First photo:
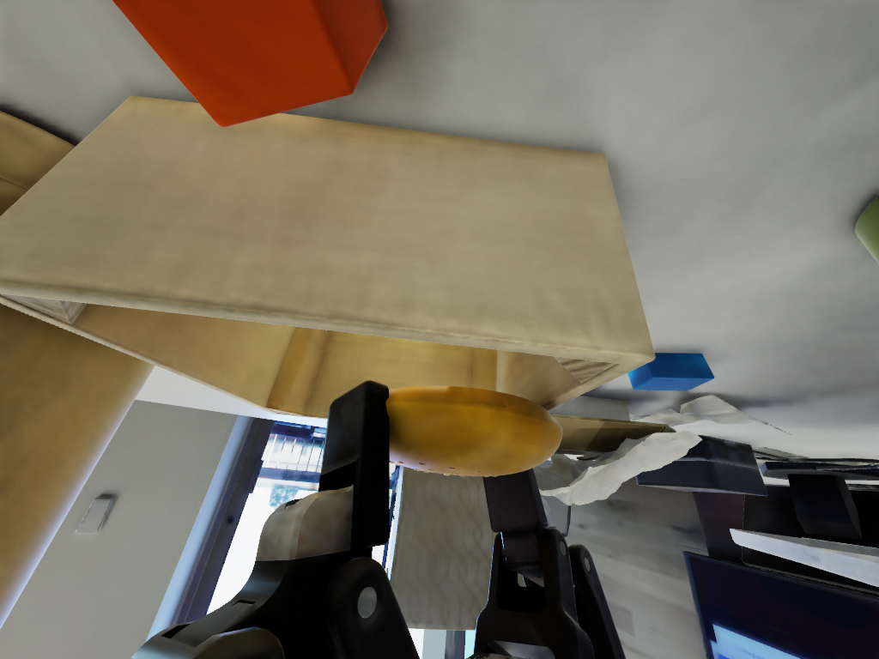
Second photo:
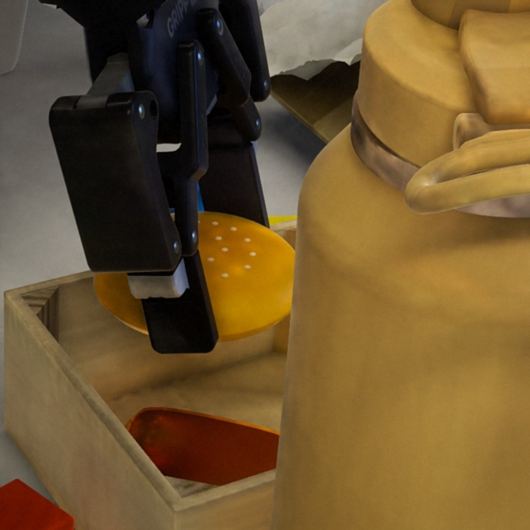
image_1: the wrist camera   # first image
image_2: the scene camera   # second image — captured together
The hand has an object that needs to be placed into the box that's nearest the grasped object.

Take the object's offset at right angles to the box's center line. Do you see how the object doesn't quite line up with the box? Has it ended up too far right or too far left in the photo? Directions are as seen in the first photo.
It's ended up too far right.

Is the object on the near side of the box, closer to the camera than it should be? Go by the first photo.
Yes

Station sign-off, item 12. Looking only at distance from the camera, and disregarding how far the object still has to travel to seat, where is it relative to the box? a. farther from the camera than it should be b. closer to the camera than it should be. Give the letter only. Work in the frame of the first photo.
b
